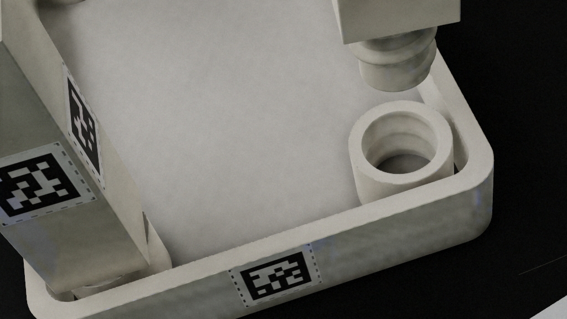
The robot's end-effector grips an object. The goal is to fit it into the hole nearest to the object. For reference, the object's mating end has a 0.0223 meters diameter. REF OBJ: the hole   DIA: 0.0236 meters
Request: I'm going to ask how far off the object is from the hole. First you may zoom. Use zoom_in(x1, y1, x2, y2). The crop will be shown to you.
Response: zoom_in(300, 0, 530, 230)
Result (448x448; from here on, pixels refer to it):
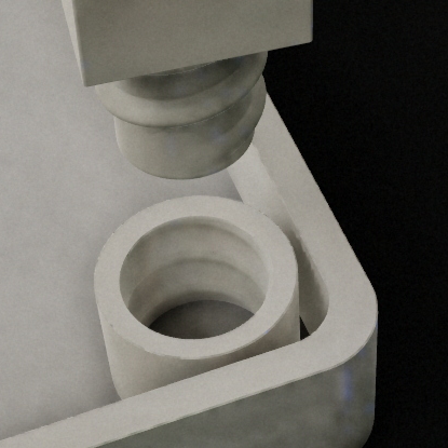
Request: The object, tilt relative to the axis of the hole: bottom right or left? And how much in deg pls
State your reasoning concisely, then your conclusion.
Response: Bottom at [185, 135]
20 mm back along its center line: [177, 28]
If it were straight, that would be at [174, 38]
The difference has a component of 3.9 px right
At about 7.37 px/mm, that's 3.9 / 7.37 = 0.5 mm
Its upper end leans asin(0.5 / 20) = 1° that way, so its bottom points left
=> left, 1°
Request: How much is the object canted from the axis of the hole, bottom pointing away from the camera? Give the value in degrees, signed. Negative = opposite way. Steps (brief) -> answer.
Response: Bottom at [185, 135]
20 mm back along its center line: [177, 28]
If it were straight, that would be at [174, 38]
The difference has a component of 10.1 px farther from the camera
At about 5.23 px/mm, that's 10.1 / 5.23 = 1.9 mm
Its upper end leans asin(1.9 / 20) = 5° that way, so its bottom points closer to the camera
=> -5
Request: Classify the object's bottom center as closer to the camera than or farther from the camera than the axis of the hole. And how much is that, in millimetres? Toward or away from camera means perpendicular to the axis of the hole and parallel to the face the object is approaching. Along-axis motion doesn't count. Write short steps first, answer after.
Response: Bottom at [185, 135], hole at [194, 276]
Gap along the axis ≈ 31.5 mm
Pushed straight in, it lands at [200, 263]
Its miss has a component of 12.1 px farther from the camera
Scale that way ≈ 4.96 px/mm
Offset = 12.1 / 4.96 = 2.4 mm
=> farther, 2.4 mm
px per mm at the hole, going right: 6.3
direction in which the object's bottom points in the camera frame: [0.16, 0.65, 0.74]
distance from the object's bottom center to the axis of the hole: 2.7 mm
